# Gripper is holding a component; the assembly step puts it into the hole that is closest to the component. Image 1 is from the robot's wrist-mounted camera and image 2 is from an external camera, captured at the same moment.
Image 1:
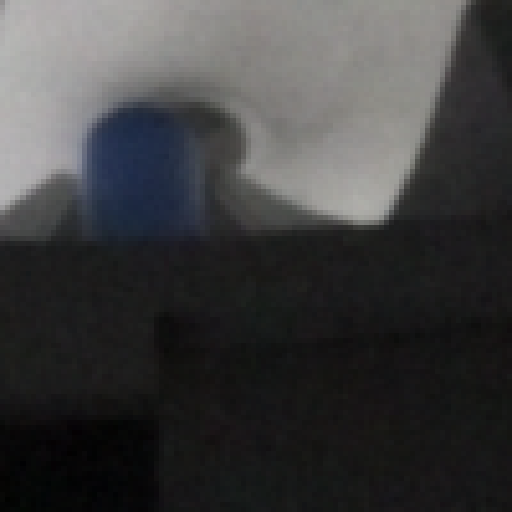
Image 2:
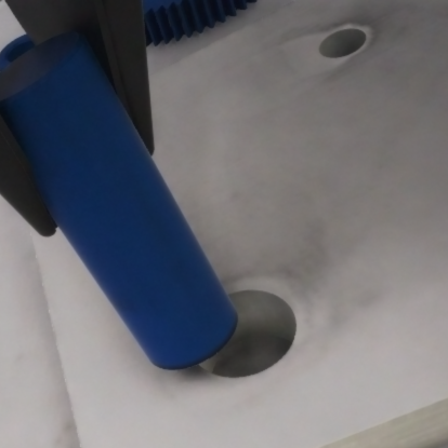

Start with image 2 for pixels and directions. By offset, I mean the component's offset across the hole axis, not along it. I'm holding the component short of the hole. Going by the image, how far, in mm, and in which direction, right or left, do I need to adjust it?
7.3 mm, right
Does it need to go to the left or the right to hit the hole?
right
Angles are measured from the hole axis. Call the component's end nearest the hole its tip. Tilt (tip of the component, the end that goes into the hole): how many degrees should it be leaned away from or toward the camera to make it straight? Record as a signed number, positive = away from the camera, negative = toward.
13°
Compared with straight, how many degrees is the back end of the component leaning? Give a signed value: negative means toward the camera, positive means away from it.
+13°
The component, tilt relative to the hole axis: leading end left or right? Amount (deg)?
Right, 5°
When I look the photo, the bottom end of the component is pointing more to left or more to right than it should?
right
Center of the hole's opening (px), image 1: [187, 149]
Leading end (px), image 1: [140, 153]
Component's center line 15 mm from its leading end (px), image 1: [141, 199]
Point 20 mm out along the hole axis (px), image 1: [193, 239]
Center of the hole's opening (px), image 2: [240, 331]
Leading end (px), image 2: [191, 334]
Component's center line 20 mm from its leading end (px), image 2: [134, 242]
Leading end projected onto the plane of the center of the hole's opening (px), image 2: [199, 348]
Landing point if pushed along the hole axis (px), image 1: [139, 136]
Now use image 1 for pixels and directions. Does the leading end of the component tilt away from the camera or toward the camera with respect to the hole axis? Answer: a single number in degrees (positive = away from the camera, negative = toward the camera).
14
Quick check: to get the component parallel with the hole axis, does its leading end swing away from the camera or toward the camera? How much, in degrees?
Toward, 14°
